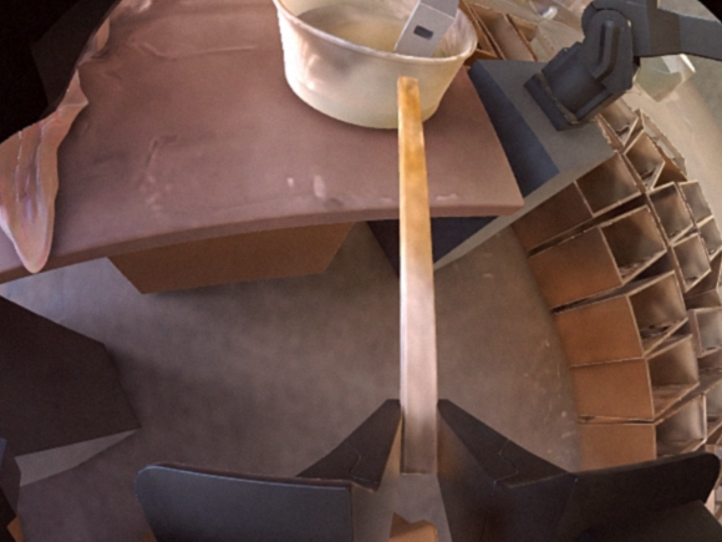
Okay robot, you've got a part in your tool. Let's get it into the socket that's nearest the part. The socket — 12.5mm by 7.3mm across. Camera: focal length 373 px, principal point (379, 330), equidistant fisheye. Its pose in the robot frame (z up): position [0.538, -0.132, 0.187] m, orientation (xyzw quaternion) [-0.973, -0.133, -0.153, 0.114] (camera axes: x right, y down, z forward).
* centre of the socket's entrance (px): (423, 32)
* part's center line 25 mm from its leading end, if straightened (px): (398, 107)

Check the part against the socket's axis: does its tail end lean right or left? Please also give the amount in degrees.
10.3° right

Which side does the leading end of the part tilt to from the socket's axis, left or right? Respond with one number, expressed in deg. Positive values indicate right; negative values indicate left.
-10.3

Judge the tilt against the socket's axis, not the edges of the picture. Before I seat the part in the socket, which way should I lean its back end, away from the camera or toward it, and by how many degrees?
Away from the camera, by 8.3 degrees.

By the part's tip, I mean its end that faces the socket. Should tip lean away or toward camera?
toward
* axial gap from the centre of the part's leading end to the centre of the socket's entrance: 5.77 cm
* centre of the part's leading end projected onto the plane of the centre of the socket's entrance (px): (424, 32)
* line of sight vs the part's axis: 30.0°

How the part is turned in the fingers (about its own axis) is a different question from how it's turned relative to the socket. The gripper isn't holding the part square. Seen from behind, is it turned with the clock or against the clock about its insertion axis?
It's turned with the clock.

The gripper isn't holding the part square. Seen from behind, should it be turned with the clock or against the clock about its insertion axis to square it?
It should be turned against the clock.

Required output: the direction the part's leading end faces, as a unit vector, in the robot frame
[-0.16, 0.97, -0.17]

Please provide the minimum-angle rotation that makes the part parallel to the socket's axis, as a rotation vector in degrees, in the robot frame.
[10, 0, -9]

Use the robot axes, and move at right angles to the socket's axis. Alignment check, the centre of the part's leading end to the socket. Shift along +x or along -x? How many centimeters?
0.02 cm -x

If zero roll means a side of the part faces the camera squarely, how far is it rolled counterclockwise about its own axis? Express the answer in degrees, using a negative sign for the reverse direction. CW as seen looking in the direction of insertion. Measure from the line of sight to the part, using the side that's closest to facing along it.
-22.5
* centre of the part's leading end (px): (407, 80)

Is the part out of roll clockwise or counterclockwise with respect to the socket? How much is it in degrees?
3.7° counterclockwise

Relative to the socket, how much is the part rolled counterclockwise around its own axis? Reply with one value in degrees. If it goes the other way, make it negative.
3.7

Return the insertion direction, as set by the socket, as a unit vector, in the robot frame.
[0.00, 1.00, 0.00]
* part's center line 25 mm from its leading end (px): (409, 104)
